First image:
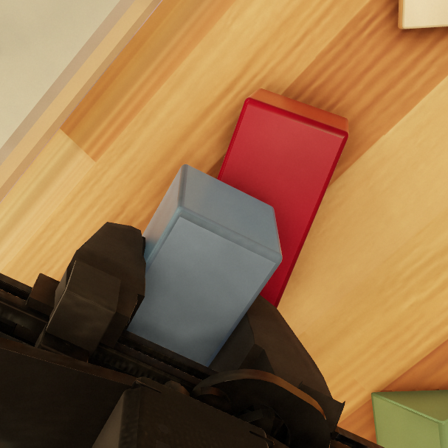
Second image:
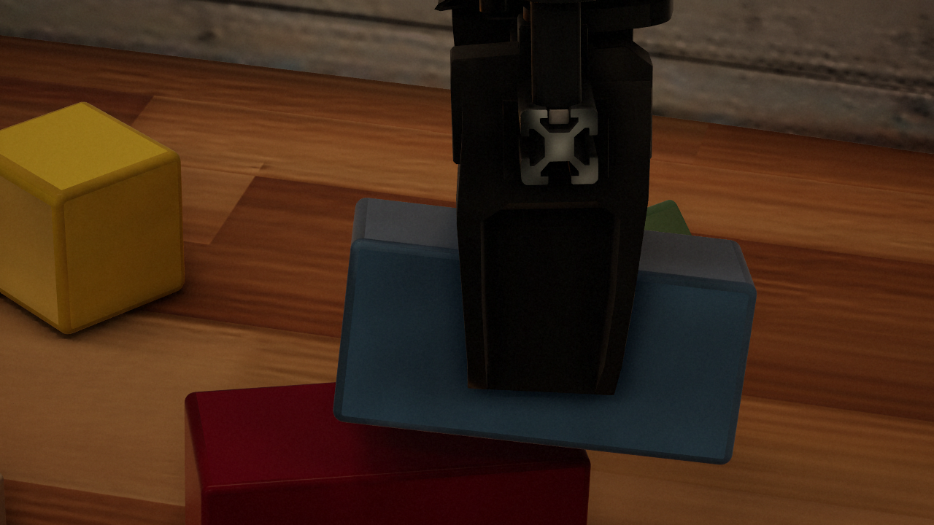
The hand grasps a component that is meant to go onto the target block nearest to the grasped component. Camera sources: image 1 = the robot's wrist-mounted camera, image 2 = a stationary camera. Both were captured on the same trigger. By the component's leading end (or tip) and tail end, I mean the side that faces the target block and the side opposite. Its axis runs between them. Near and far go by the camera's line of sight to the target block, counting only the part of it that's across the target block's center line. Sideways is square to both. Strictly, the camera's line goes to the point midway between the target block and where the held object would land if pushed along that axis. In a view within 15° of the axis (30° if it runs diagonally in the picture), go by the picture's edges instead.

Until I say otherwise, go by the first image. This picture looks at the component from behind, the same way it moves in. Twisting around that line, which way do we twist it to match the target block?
Counterclockwise.

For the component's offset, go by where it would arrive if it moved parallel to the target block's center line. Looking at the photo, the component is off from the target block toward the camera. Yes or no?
No

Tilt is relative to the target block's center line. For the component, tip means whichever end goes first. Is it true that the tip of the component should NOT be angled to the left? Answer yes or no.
yes

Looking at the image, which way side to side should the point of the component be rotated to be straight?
Right

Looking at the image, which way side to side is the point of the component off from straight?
Left

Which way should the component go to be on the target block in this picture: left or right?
right

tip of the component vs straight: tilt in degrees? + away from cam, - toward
-6.3°

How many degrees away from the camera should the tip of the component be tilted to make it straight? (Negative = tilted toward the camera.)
6.3°

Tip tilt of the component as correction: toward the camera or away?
As correction, the tip should be tilted 6.3° away from the camera.
